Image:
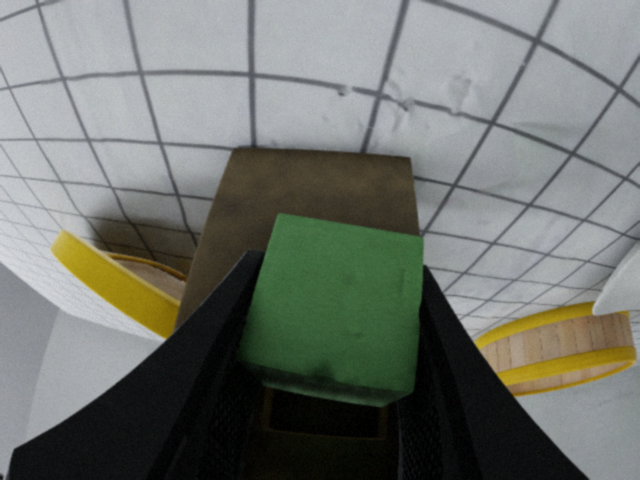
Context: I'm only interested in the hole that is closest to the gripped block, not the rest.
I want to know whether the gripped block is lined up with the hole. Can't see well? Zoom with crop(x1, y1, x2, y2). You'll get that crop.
crop(200, 200, 480, 480)
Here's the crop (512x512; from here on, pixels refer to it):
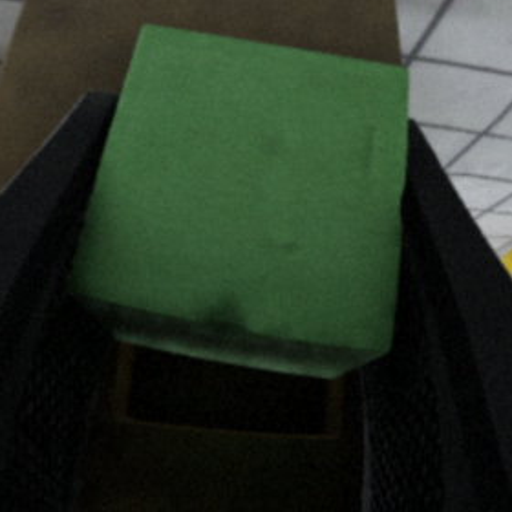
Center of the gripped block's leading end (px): (244, 255)
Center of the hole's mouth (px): (235, 319)
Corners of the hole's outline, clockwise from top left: (140, 203), (347, 218), (340, 438), (109, 420)
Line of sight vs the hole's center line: 9.0 degrees

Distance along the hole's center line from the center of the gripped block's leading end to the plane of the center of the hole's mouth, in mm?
Can't tell exactly from nearly end-on: about 0 to 9 mm. A side view would settle it.
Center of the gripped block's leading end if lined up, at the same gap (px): (235, 319)
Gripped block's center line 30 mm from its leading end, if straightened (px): (253, 184)
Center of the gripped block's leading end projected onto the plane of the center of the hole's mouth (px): (244, 256)

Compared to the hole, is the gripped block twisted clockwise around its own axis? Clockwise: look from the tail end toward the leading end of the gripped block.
Yes

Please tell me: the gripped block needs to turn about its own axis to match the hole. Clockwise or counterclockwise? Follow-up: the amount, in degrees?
Counterclockwise, 5.5 degrees

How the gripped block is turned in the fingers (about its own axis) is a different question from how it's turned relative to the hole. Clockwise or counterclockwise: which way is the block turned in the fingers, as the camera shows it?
clockwise

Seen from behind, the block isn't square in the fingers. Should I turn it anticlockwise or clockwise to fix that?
anticlockwise

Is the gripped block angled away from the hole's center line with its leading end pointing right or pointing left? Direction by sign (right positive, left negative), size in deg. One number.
-0.6

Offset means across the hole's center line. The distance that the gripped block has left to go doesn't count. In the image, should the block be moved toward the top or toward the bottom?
Bottom

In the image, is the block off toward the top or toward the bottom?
Top
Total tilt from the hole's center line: 1.3 degrees
